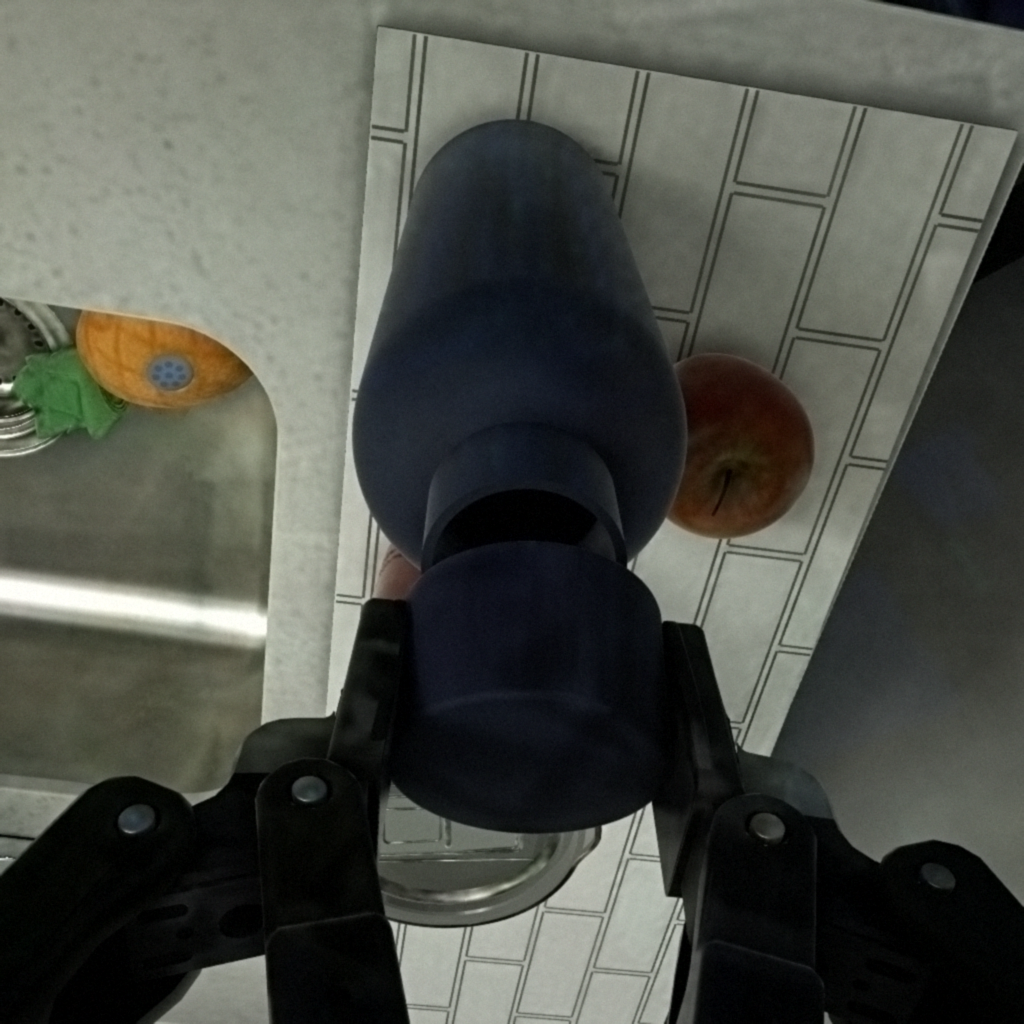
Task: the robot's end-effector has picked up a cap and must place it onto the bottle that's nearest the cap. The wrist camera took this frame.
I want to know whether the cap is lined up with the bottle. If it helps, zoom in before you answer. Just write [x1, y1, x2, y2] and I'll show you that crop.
[340, 410, 840, 910]
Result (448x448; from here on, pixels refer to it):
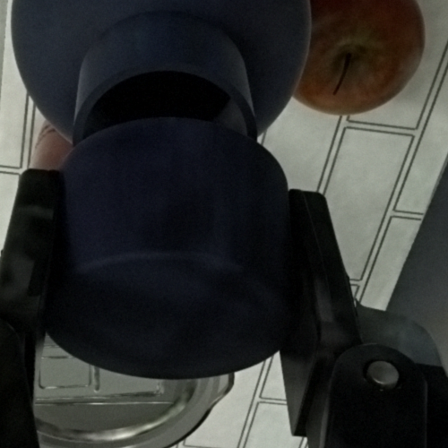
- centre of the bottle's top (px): (164, 141)
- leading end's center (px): (171, 189)
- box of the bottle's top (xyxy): [73, 62, 257, 213]
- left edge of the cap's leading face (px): (56, 188)
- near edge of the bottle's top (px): (161, 60)
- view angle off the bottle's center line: 35°
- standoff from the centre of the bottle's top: 14.6 mm
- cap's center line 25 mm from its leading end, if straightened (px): (175, 286)
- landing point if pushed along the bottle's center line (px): (169, 143)
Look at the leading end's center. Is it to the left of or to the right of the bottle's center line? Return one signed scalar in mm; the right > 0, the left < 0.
0.8
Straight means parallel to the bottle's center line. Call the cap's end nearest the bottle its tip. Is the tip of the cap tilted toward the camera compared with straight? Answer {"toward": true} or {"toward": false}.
{"toward": true}
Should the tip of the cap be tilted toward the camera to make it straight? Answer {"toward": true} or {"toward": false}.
{"toward": false}
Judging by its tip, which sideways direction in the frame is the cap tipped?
Right
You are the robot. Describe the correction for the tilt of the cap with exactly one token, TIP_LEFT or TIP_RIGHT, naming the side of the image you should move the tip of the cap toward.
TIP_LEFT
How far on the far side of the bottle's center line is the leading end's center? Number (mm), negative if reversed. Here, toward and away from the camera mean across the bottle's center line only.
0.5
